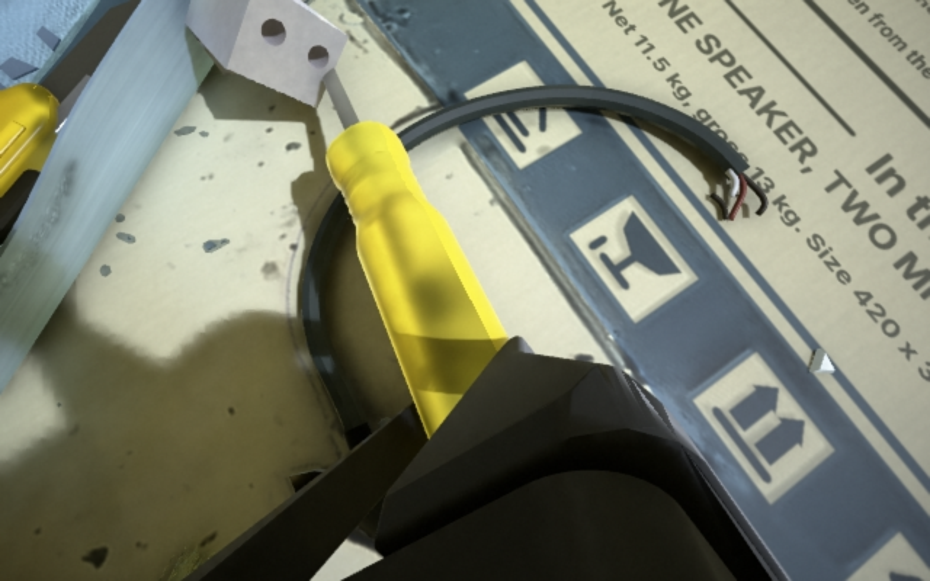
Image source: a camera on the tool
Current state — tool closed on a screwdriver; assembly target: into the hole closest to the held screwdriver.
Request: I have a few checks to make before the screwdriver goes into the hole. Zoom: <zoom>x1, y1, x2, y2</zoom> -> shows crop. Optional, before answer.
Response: <zoom>250, 0, 400, 150</zoom>
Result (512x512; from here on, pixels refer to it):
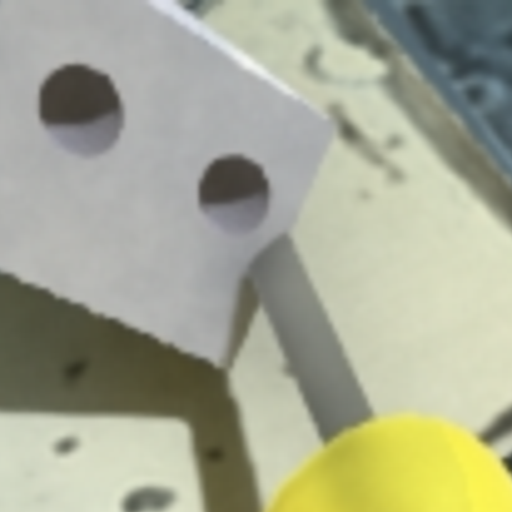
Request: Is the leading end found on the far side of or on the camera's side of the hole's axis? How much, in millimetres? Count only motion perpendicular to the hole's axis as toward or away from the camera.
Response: far side, 4.5 mm
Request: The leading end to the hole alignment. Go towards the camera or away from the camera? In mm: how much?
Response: towards, 4.5 mm
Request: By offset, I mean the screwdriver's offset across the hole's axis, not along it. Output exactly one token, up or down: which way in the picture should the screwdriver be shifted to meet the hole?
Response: up
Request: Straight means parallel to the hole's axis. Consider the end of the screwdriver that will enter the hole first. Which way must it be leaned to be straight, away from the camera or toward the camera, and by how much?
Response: Toward the camera, 3°
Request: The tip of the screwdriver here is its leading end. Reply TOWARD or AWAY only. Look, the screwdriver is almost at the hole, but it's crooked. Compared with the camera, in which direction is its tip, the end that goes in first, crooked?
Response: AWAY
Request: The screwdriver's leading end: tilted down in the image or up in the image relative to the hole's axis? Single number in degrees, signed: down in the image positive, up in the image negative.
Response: -15
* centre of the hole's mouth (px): [235, 196]
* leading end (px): [266, 250]
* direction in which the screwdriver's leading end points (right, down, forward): [-0.41, -0.81, 0.42]
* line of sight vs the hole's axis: 31 deg
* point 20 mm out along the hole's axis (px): [322, 271]
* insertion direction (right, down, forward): [-0.62, -0.65, 0.44]
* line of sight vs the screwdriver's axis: 33 deg
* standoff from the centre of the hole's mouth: 3.1 mm
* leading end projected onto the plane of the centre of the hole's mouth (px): [254, 239]
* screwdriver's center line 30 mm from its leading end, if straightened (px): [402, 369]
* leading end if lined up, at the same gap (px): [247, 207]
